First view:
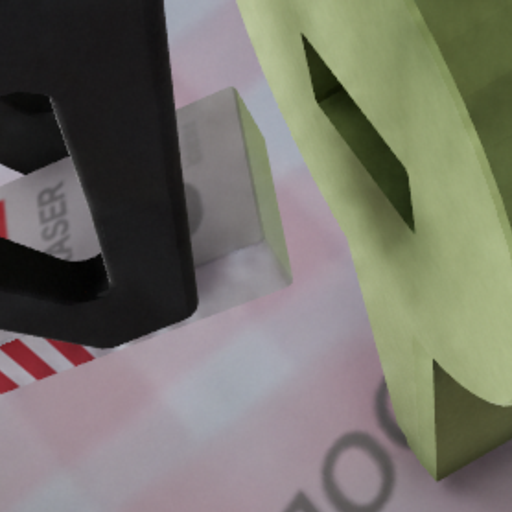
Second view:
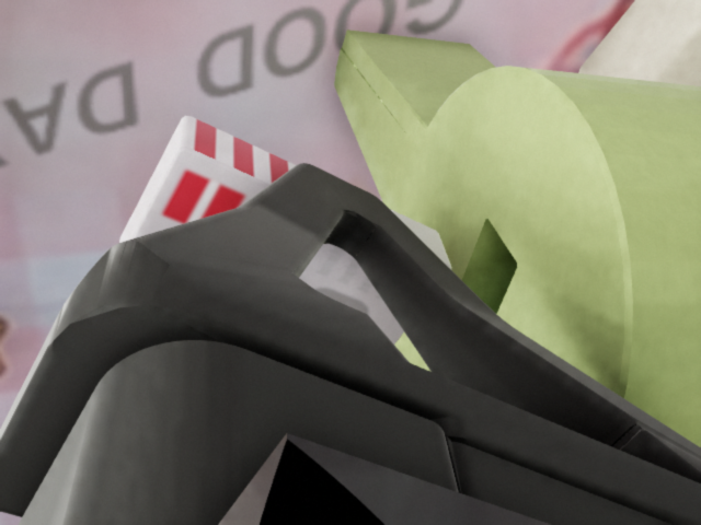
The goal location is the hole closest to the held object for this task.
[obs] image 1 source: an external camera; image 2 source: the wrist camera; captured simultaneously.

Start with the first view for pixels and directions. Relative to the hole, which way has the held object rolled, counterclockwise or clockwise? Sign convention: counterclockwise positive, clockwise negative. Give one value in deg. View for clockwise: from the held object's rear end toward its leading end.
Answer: 2
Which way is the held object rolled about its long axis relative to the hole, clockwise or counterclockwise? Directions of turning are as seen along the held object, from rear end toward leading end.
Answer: Counterclockwise
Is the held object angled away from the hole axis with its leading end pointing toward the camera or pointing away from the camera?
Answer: Toward
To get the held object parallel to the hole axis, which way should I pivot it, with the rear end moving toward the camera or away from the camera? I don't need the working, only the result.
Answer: Toward
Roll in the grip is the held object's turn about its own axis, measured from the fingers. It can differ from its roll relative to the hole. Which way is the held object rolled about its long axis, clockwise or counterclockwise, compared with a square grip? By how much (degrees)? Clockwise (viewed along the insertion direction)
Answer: Counterclockwise, 1 deg
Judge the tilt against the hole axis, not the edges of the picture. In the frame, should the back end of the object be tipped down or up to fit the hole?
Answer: down
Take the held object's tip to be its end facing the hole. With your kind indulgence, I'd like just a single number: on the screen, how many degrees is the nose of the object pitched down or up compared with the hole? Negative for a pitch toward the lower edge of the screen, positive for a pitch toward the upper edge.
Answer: -8°
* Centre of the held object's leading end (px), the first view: (264, 184)
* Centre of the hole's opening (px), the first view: (358, 133)
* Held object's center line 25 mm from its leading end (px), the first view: (93, 253)
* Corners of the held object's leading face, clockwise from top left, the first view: (234, 81), (264, 134), (295, 286), (265, 239)
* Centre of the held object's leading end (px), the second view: (405, 304)
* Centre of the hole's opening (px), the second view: (476, 301)
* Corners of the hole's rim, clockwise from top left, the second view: (486, 216), (518, 264), (466, 383), (441, 332)
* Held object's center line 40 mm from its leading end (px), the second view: (184, 212)
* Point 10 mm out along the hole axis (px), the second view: (424, 301)
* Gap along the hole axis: 13.7 mm
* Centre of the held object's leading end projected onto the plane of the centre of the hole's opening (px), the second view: (478, 304)
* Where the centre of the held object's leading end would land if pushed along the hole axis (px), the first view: (357, 129)
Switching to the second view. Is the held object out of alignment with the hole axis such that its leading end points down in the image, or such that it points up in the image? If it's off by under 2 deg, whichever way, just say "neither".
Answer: Down
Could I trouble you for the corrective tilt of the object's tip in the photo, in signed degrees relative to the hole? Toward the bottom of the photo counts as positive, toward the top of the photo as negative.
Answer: -21°
